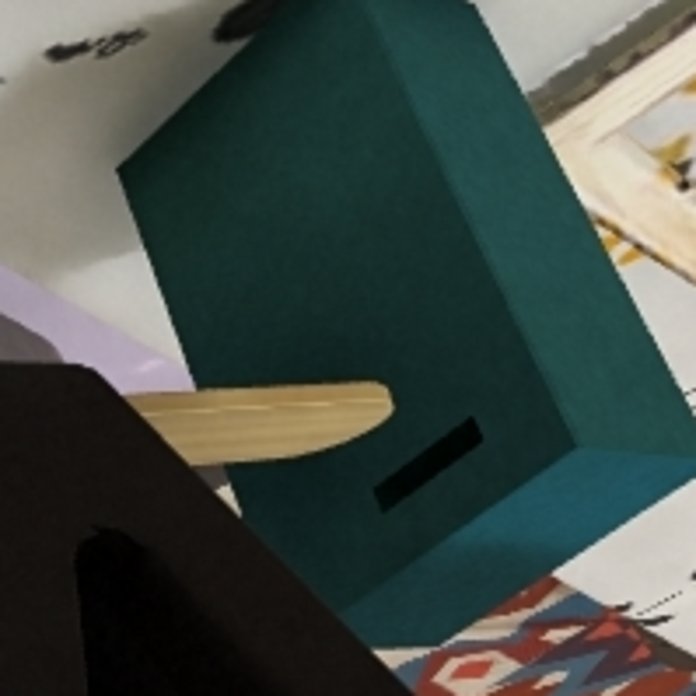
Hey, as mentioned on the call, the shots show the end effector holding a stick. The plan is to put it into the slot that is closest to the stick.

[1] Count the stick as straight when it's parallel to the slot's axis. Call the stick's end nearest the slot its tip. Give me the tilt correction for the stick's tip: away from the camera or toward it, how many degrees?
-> Away from the camera, 4°
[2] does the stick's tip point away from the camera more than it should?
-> no
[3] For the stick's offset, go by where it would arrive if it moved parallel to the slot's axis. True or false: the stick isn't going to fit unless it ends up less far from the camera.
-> False
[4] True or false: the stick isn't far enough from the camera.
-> True
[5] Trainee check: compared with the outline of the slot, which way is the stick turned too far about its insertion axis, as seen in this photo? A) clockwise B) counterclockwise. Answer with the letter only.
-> A
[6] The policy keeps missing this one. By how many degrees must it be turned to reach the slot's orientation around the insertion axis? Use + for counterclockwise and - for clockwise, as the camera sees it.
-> 8°
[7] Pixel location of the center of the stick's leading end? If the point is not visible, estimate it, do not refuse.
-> [371, 417]
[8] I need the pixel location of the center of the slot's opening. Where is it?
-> [426, 465]
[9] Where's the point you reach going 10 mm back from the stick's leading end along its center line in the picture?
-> [282, 423]
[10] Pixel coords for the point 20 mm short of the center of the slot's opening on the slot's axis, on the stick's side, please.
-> [268, 451]
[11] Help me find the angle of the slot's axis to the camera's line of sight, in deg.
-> 38°
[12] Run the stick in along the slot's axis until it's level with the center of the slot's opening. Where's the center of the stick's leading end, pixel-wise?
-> [446, 425]
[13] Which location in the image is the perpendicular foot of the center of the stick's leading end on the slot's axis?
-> [352, 459]
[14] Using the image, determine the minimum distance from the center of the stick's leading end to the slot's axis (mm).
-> 4 mm
